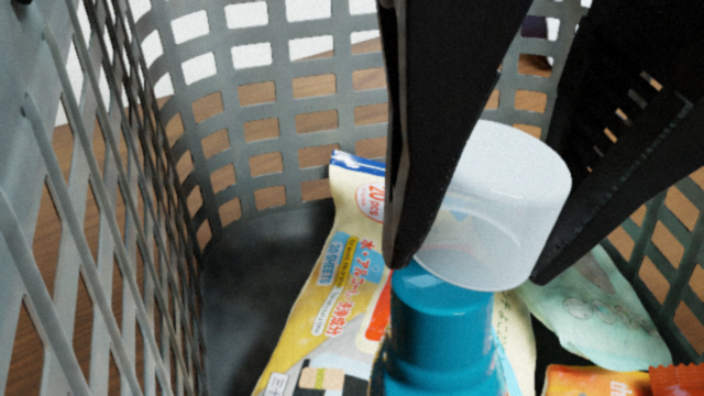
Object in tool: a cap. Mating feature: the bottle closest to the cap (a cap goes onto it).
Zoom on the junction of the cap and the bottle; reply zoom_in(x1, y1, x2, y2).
zoom_in(350, 140, 590, 380)
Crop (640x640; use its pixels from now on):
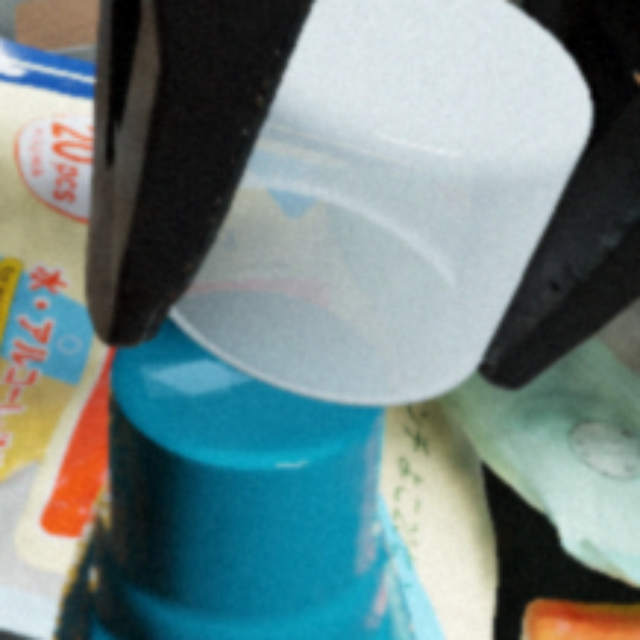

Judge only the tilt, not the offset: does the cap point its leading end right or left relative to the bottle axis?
left

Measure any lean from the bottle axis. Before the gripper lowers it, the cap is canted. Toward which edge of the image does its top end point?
Right

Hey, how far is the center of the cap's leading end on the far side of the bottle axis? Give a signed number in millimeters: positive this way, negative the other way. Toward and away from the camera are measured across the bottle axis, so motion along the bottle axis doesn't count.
1.0

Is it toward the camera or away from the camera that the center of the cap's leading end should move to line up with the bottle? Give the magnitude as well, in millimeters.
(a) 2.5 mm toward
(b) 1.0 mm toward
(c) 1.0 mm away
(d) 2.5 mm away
b

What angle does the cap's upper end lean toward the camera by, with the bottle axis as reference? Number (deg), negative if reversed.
-2

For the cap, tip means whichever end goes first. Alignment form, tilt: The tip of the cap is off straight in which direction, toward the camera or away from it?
The tip is off straight by 2° toward the camera.

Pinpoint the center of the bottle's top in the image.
[248, 366]

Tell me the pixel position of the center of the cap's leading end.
[309, 286]

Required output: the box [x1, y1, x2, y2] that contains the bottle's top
[111, 282, 388, 460]

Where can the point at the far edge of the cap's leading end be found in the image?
[312, 187]

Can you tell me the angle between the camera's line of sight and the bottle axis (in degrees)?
50 deg

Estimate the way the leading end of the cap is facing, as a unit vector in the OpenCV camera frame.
[-0.22, 0.80, 0.55]

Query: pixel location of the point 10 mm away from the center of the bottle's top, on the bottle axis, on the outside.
[253, 281]
